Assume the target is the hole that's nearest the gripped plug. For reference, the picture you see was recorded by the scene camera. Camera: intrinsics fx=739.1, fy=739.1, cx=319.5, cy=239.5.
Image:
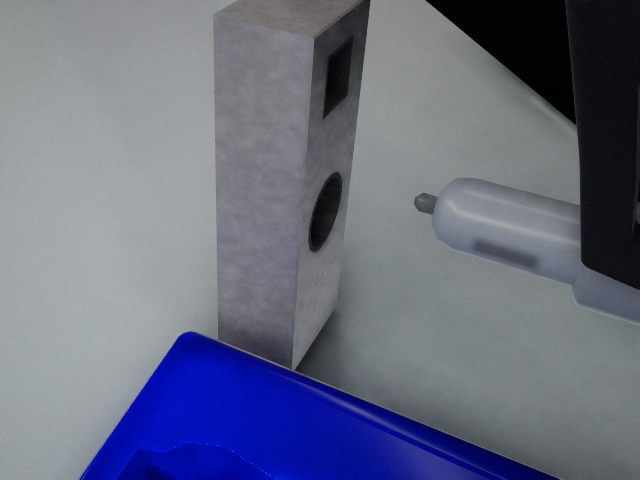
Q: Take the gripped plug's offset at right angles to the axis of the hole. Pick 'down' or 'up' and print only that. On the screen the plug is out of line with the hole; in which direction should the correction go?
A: down
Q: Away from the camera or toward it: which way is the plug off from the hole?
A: toward
